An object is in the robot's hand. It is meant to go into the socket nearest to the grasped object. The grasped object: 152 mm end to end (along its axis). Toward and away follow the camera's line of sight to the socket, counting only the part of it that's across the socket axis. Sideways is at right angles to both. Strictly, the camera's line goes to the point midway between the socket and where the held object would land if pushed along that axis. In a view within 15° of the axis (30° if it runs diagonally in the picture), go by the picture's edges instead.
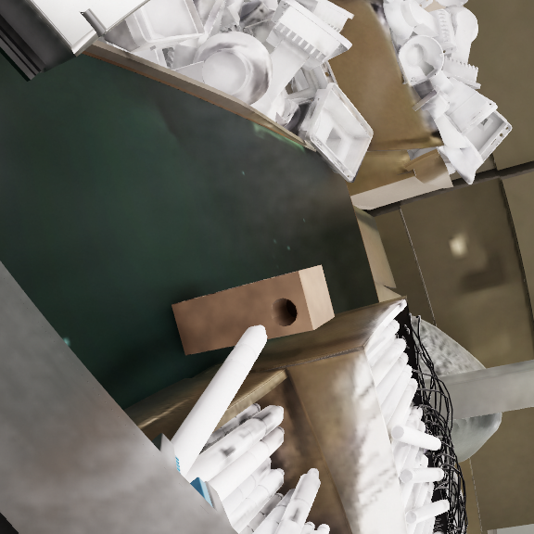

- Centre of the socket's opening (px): (283, 312)
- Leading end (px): (260, 329)
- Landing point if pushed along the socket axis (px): (278, 320)
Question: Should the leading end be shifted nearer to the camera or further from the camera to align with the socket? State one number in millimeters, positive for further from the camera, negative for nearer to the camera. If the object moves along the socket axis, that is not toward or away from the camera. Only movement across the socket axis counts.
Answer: -5
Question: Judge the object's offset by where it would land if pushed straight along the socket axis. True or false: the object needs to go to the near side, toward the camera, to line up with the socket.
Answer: True
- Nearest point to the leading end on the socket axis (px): (265, 320)
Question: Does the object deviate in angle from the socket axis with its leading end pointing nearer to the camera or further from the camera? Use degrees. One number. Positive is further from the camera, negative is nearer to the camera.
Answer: 1.5
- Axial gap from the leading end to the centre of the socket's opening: 24 mm
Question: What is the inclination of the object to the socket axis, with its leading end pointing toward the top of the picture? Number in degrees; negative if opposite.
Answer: 15.1
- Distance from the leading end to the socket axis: 6 mm
